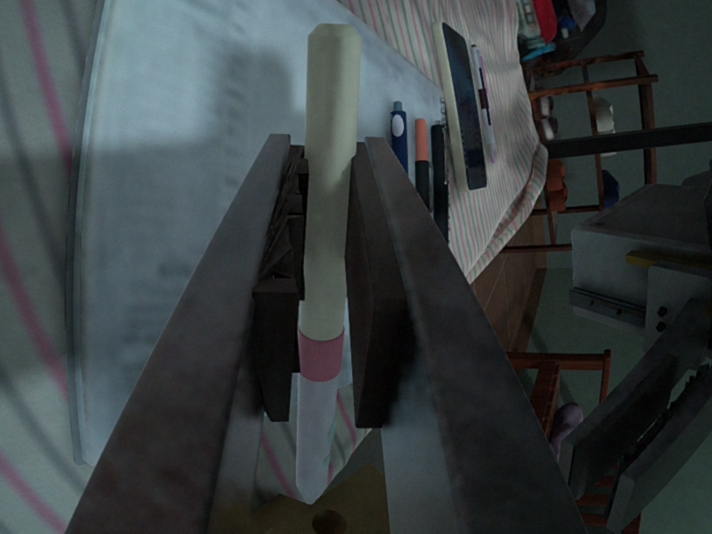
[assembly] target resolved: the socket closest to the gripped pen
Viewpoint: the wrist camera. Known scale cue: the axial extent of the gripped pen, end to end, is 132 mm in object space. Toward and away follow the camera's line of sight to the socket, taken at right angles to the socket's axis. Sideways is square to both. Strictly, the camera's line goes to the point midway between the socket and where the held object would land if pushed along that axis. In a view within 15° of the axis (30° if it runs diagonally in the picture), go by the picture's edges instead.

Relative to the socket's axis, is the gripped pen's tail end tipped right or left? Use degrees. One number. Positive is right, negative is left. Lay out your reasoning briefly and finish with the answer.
Leading end at (309, 500)
50 mm back along its center line: (316, 402)
If it were straight, that would be at (350, 409)
The difference has a component of 33.1 px left
At about 4.2 px/mm, that's 33.1 / 4.2 = 7.9 mm
Its tail end leans asin(7.9 / 50) = 9° that way, so its leading end points right
Answer: -9

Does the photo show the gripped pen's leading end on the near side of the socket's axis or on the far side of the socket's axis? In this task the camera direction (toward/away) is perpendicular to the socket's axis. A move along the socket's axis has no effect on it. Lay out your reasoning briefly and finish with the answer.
Leading end at (309, 500), socket at (329, 524)
Gap along the axis ≈ 7.5 mm
Pushed straight in, it lands at (305, 509)
Its miss has a component of 3.3 px to the far side
Scale that way ≈ 2.61 px/mm
Offset = 3.3 / 2.61 = 1.3 mm
Answer: Far side
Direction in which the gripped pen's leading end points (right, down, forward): [-0.02, 0.92, 0.40]
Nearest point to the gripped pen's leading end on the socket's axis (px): (335, 515)
